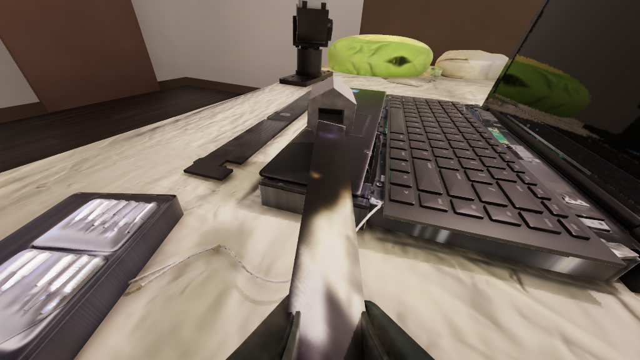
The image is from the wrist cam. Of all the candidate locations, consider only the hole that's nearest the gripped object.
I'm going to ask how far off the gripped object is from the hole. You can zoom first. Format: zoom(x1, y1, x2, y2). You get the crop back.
zoom(290, 90, 390, 190)
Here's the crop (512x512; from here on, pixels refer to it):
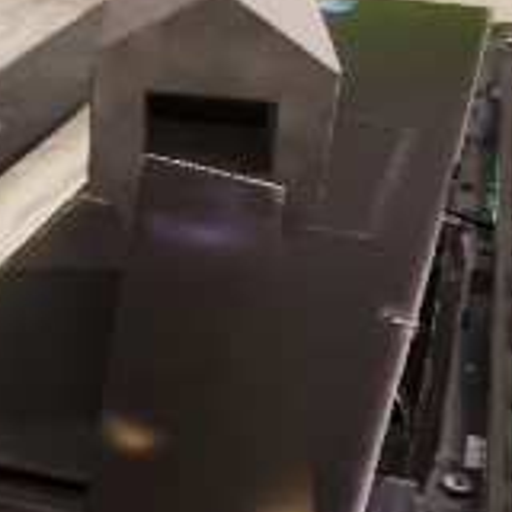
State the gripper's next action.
Turn the gripped object 8 degrees counterclockwise, as seen from its tail end. Then guide it straight in.
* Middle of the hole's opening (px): (209, 133)
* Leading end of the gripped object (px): (208, 203)
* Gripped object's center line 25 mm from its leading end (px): (204, 303)
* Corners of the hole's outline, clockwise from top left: (144, 90), (281, 101), (272, 175), (139, 165)
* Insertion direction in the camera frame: [0.04, -0.55, 0.83]
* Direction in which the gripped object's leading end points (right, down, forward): [0.05, -0.57, 0.82]
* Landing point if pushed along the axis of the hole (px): (208, 131)
